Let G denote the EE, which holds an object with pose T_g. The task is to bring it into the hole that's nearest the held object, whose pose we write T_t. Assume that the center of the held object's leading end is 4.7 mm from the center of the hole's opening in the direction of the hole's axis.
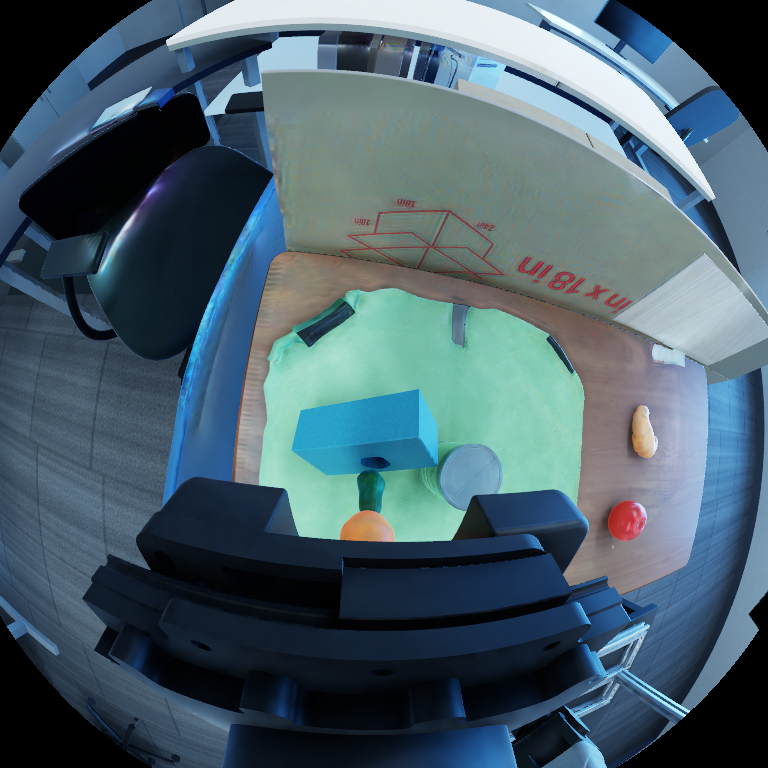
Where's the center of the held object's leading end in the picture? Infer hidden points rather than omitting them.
(371, 473)

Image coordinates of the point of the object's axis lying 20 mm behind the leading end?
(369, 500)

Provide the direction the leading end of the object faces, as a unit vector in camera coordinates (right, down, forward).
[0.01, -0.57, 0.82]

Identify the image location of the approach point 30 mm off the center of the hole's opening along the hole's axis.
(371, 510)

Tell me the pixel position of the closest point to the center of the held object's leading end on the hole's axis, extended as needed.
(374, 470)

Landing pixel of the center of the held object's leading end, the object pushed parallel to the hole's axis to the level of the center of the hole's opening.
(371, 466)

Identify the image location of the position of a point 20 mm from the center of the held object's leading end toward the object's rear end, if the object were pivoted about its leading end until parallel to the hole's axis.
(368, 504)

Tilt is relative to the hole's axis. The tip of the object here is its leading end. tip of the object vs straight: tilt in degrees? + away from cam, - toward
+18.1°

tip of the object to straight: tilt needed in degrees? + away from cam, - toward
-18.1°

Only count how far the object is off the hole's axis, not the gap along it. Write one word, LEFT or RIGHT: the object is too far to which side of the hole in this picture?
LEFT

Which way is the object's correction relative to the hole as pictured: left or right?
Right

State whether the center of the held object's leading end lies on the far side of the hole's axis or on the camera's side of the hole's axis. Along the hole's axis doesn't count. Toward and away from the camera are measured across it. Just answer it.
far side

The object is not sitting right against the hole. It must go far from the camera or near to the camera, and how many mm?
Near to the camera, by 6.4 mm.
